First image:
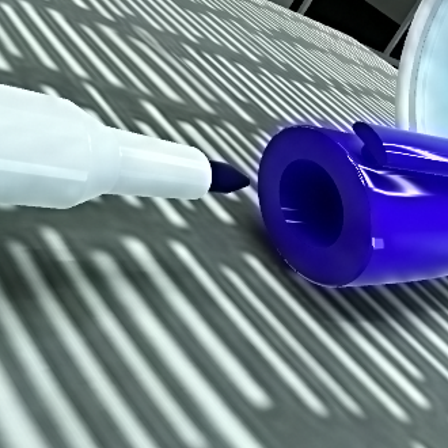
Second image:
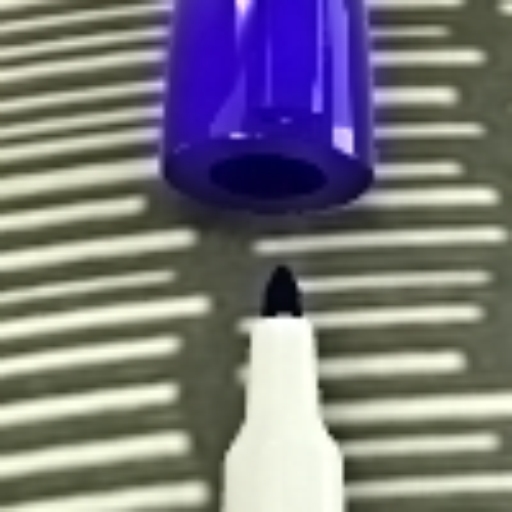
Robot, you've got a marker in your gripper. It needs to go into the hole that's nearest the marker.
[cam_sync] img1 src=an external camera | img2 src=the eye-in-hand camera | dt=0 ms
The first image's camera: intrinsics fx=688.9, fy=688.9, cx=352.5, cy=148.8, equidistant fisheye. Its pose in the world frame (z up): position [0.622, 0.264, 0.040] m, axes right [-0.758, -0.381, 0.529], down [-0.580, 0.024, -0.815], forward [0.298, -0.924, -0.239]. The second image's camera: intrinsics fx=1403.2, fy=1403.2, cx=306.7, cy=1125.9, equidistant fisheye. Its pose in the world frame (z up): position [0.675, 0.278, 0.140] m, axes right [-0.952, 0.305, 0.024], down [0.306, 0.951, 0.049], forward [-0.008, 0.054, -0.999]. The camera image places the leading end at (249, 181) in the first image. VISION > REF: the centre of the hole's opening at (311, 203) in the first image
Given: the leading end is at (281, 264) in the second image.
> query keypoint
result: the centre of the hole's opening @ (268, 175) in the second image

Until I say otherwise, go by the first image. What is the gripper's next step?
Move the marker 2 mm down in the image and 3 mm farther from the camera. Then slide it straight in.
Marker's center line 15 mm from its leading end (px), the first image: (132, 163)
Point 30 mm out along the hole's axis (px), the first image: (93, 184)
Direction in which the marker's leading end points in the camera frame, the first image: [0.59, 0.14, 0.79]
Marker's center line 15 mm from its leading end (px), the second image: (283, 390)
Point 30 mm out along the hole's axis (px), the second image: (264, 421)
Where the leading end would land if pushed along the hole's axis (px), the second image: (282, 160)
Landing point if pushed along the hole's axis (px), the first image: (330, 190)
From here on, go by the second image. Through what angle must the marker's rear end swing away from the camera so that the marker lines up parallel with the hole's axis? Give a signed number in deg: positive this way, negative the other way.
2
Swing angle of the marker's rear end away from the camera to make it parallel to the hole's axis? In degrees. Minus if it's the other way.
2
